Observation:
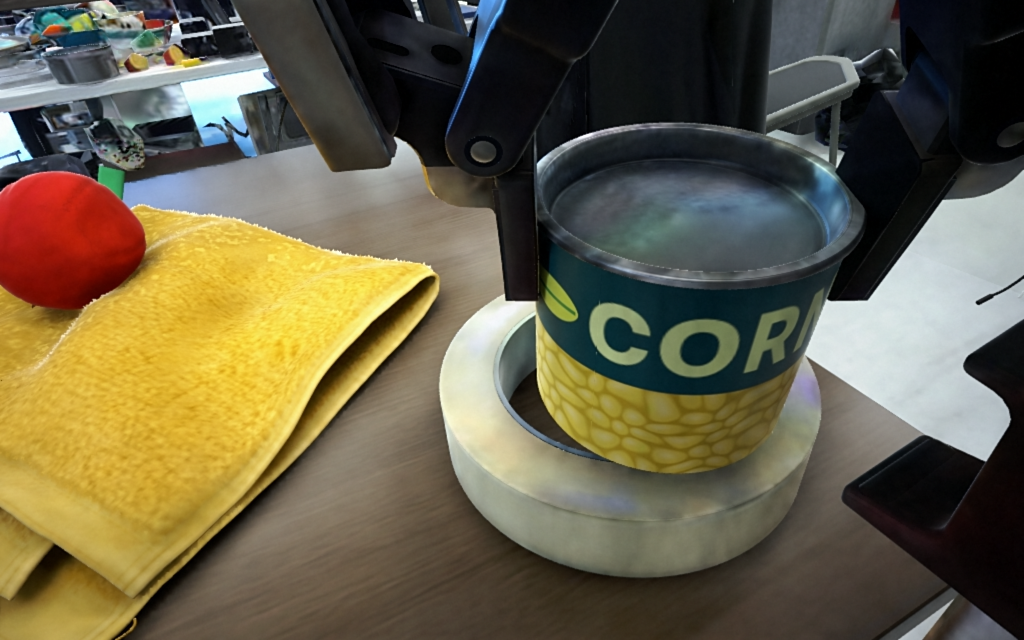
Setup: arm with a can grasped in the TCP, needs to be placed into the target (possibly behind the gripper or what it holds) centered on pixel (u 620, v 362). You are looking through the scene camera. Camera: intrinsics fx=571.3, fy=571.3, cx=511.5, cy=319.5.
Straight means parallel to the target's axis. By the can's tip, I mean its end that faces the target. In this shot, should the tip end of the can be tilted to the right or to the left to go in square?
It should be tilted to the right.
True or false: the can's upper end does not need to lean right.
true
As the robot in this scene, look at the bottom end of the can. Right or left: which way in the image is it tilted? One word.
left
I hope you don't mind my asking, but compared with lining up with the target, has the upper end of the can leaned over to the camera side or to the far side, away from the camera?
Camera side
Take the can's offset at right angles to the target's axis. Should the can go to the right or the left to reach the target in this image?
The left
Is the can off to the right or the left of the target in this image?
The right
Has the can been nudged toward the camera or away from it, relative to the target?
Toward it
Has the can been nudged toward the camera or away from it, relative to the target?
Toward it
